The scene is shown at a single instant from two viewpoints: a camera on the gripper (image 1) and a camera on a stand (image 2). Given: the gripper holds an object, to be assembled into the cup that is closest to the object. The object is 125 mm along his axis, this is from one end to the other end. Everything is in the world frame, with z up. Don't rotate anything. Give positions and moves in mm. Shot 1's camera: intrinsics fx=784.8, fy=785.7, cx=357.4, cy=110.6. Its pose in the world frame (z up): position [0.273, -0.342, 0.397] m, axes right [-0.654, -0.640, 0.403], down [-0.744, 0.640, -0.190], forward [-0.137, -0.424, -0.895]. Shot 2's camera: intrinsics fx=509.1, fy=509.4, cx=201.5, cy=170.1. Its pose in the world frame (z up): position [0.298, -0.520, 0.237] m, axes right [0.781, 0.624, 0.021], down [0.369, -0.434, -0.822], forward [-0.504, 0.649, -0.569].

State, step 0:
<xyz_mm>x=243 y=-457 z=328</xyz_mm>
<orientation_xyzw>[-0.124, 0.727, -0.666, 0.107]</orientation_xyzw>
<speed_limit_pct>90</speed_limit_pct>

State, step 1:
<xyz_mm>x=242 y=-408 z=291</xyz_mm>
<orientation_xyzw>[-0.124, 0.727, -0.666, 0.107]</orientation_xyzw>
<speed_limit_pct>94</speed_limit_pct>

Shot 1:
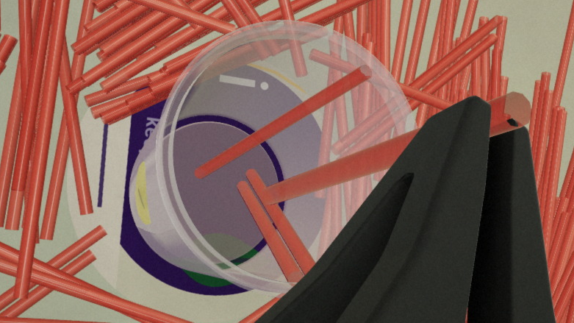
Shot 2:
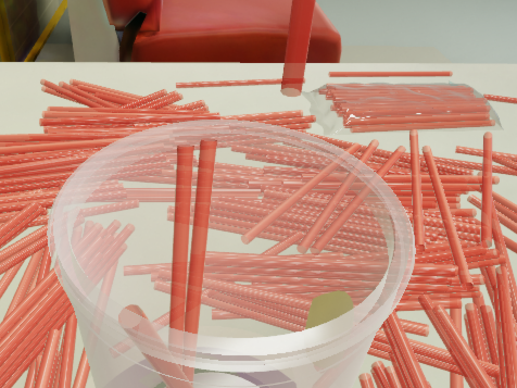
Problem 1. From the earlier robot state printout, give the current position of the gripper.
x=242 y=-408 z=291
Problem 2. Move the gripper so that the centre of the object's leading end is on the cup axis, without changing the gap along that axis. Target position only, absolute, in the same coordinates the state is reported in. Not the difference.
x=241 y=-432 z=291
